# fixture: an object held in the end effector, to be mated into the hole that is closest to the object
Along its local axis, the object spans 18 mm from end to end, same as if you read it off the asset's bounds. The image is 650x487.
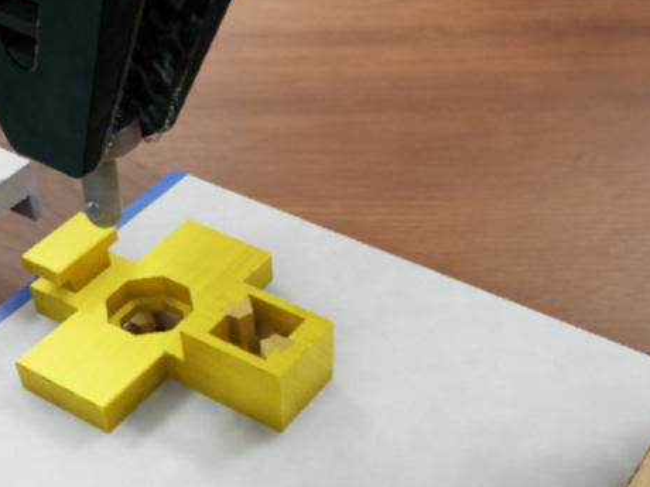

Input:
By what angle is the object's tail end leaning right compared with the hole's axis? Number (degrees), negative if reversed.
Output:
3
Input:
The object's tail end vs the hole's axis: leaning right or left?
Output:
right
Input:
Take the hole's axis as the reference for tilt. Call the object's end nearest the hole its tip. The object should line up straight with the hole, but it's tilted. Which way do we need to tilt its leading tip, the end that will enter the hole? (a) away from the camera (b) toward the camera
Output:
a
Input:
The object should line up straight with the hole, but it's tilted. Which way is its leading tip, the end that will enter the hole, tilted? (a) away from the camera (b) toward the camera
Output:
b
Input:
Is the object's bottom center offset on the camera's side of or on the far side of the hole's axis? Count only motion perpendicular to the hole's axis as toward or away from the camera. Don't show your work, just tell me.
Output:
far side
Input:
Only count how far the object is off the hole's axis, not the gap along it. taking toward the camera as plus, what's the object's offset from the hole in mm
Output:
-3 mm
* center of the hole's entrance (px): [149, 305]
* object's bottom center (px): [105, 222]
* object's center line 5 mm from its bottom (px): [102, 195]
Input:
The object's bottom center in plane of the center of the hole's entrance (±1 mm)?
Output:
no
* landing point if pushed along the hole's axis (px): [121, 297]
